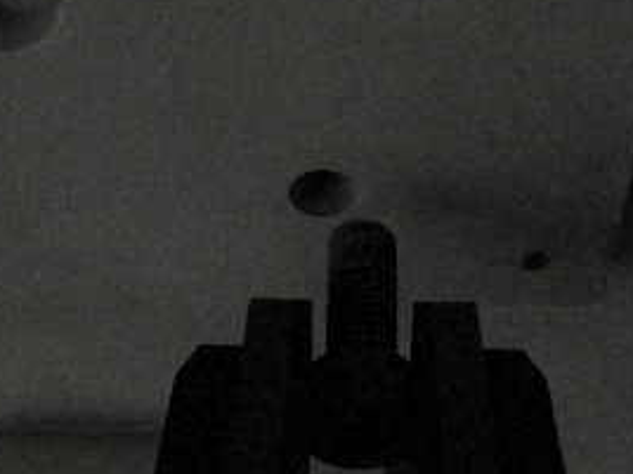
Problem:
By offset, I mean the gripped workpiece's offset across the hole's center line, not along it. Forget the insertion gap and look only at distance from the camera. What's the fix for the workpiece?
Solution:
Move it away from the camera.
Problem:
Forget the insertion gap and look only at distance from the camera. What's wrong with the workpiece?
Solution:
Too close to the camera.
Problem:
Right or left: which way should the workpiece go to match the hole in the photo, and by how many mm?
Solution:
Left, 5.0 mm
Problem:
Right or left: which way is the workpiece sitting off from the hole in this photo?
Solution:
right
